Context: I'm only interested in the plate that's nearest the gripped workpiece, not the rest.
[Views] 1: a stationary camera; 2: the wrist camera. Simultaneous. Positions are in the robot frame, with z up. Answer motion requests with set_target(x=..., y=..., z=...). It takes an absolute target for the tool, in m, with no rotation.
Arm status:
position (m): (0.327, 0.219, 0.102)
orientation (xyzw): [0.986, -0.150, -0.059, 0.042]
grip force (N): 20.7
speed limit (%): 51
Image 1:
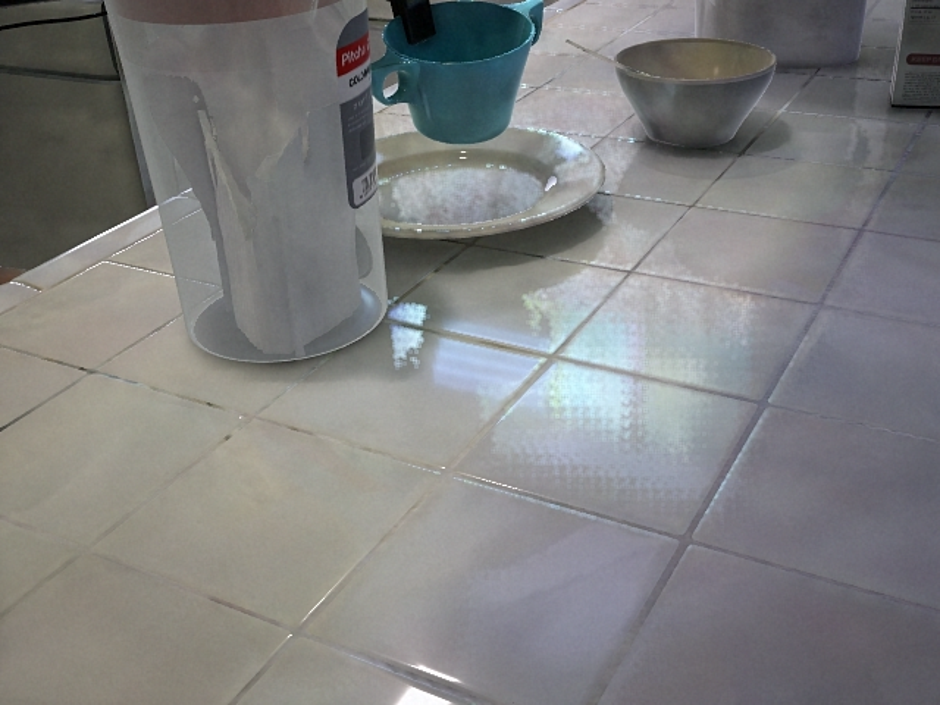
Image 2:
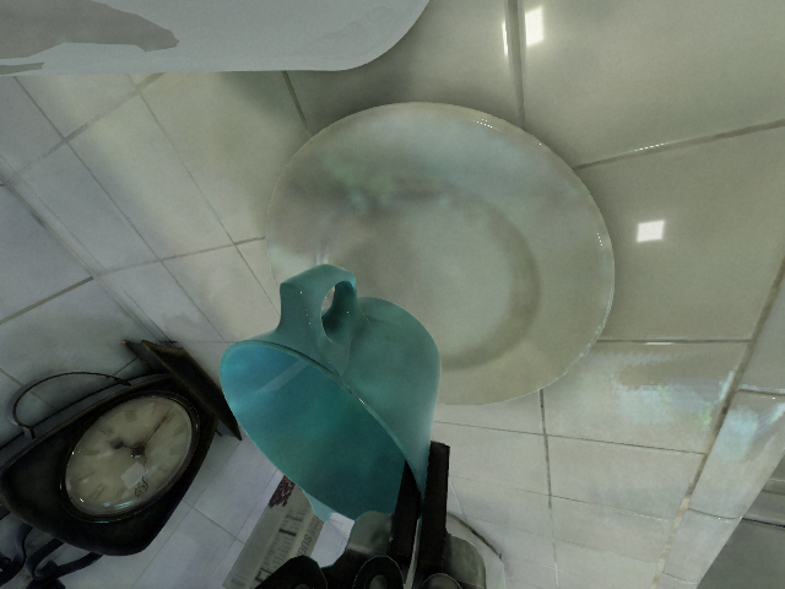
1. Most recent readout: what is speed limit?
51%
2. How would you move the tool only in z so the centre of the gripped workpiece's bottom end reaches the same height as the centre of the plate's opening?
set_target(x=0.327, y=0.219, z=0.066)
